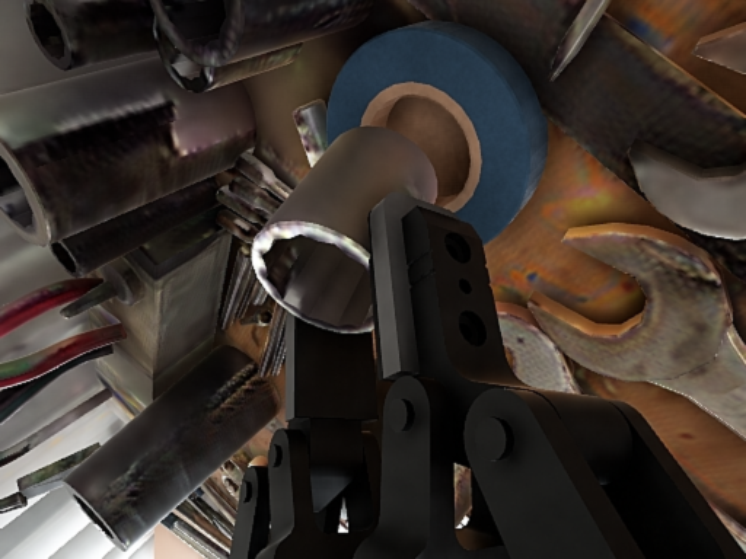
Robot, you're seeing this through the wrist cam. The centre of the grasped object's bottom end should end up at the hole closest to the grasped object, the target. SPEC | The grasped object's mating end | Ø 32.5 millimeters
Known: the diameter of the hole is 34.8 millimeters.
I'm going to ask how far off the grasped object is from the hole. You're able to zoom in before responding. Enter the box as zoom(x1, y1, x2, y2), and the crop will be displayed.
zoom(200, 0, 570, 370)
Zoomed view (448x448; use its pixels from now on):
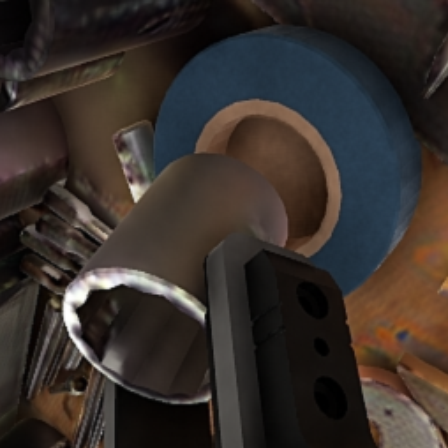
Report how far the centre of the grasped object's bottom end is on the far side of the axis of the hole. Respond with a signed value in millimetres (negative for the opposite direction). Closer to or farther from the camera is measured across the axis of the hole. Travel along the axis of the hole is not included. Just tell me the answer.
0.5
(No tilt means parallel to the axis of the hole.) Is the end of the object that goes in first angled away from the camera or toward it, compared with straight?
away
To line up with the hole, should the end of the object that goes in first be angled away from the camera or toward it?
toward
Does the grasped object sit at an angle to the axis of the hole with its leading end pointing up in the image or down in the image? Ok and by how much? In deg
17° up
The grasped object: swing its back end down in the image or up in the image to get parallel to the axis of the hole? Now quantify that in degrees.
17° up
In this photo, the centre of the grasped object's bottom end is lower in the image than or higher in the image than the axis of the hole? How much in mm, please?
0.3 mm lower
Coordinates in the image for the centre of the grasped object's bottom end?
(218, 218)
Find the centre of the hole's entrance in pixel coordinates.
(261, 188)
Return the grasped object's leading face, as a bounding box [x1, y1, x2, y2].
[152, 152, 288, 275]
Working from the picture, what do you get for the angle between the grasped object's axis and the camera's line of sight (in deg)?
40
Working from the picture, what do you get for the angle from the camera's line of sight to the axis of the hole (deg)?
35
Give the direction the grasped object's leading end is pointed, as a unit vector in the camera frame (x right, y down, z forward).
[0.34, -0.70, 0.63]
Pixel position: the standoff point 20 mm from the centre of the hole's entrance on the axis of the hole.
(217, 217)
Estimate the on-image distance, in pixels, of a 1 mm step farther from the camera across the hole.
3.4
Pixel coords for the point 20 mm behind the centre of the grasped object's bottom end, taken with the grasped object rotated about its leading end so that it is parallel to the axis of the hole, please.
(165, 254)
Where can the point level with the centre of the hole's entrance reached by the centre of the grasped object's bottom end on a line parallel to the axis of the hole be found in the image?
(260, 190)
